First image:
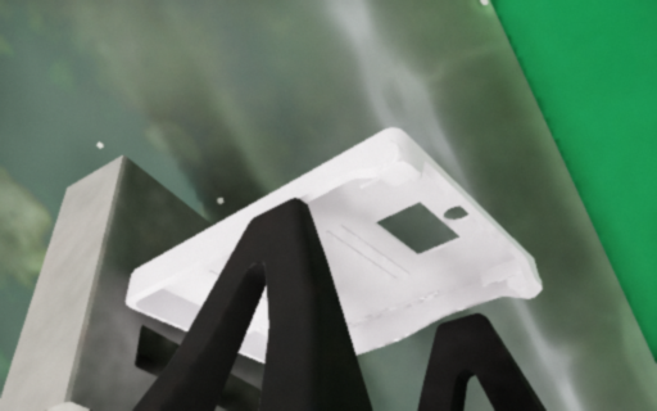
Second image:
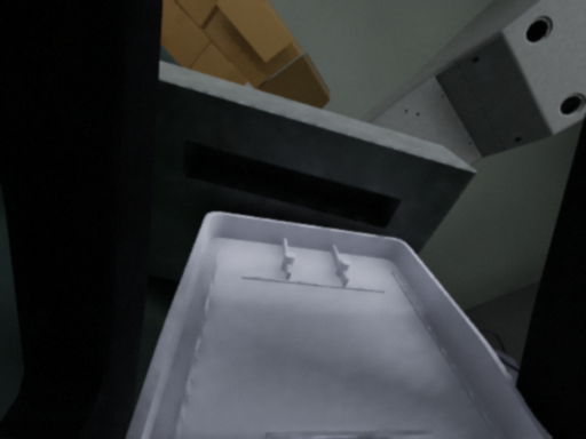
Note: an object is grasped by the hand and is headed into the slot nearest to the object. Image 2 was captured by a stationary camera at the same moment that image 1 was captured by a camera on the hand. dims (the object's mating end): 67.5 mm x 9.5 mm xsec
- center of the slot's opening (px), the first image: (224, 389)
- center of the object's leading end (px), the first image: (219, 330)
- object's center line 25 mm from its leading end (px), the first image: (280, 304)
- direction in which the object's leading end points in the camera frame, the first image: [-0.77, 0.40, 0.50]
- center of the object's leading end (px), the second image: (309, 236)
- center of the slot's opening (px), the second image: (292, 187)
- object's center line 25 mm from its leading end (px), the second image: (325, 291)
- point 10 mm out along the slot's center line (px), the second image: (291, 203)
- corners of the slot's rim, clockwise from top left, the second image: (184, 139), (402, 199), (385, 228), (183, 175)
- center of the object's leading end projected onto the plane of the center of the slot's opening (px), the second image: (309, 228)
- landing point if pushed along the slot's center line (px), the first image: (206, 335)

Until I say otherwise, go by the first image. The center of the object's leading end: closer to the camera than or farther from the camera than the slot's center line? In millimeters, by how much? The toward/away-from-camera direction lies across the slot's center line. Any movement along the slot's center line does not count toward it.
0.5 mm closer

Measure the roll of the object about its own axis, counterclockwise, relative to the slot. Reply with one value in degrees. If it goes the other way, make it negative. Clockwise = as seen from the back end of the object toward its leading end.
2

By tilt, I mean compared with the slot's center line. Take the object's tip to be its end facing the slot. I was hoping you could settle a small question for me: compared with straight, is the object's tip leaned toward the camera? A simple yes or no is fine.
No

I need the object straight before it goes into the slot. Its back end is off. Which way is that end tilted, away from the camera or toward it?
Toward the camera.

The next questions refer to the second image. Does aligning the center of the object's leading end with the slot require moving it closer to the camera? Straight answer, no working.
yes

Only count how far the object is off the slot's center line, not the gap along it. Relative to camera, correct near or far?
Near
